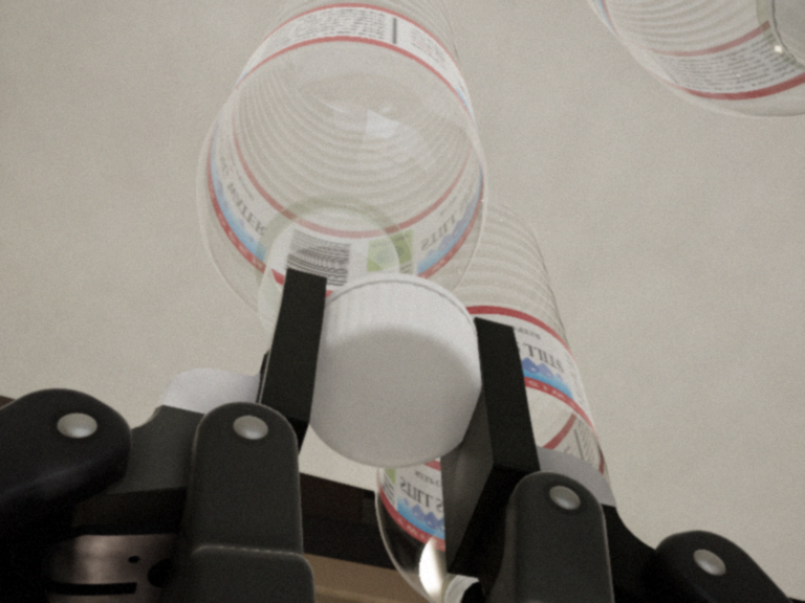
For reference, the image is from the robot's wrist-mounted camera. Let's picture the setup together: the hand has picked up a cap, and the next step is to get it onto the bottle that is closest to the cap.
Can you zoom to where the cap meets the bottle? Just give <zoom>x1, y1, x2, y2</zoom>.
<zoom>150, 110, 590, 550</zoom>
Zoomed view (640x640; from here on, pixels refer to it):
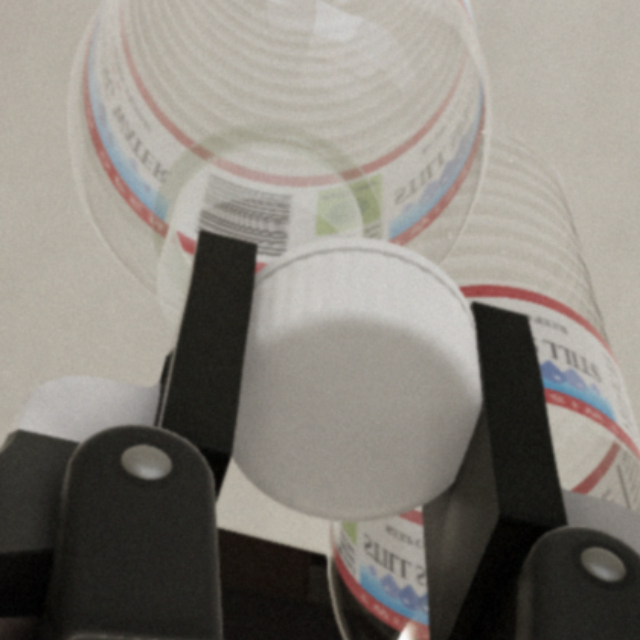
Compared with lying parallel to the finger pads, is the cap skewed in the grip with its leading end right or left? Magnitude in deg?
right, 0.5°
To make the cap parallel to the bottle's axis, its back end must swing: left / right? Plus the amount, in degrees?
left, 0.1°
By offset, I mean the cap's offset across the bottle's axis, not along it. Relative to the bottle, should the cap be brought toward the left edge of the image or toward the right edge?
It should be brought toward the left edge.
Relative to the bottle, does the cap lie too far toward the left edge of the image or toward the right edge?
It lies too far toward the right edge.
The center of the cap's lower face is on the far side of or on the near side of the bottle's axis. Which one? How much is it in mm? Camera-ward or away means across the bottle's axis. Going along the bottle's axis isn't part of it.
far side, 0.9 mm
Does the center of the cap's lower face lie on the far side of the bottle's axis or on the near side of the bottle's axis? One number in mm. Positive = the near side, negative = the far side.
-0.9
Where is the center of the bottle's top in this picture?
(267, 234)
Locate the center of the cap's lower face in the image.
(352, 345)
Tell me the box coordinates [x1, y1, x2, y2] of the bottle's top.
[151, 126, 383, 331]
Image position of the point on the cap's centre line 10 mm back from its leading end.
(351, 397)
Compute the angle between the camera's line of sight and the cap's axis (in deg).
33.6°
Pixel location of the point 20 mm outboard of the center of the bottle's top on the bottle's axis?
(254, 316)
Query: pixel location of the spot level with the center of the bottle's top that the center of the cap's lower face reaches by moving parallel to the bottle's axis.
(354, 247)
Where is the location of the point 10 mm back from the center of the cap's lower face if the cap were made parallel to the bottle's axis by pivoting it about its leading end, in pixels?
(351, 397)
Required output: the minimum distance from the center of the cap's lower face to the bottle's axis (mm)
11.4 mm
